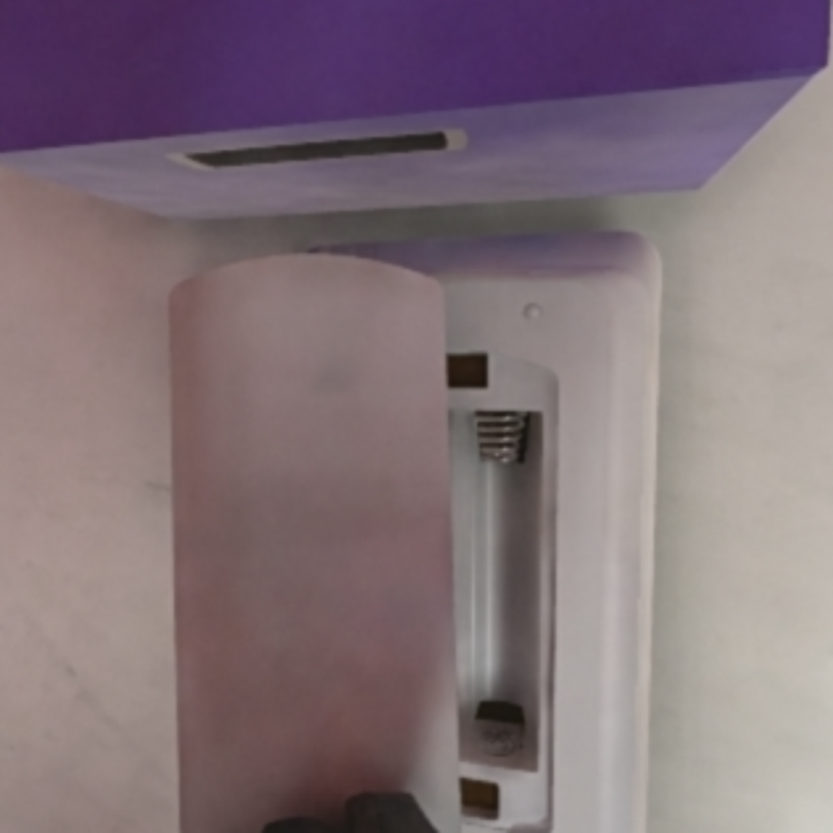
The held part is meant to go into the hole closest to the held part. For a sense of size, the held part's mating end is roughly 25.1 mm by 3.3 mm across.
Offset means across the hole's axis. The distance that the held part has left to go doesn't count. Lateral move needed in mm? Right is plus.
0.9 mm
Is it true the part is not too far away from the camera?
Yes
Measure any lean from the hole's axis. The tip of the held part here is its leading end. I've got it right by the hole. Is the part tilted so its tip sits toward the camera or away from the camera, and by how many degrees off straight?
Tip away from the camera, 6°
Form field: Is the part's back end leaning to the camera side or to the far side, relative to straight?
The back end leans 6° to the camera side.
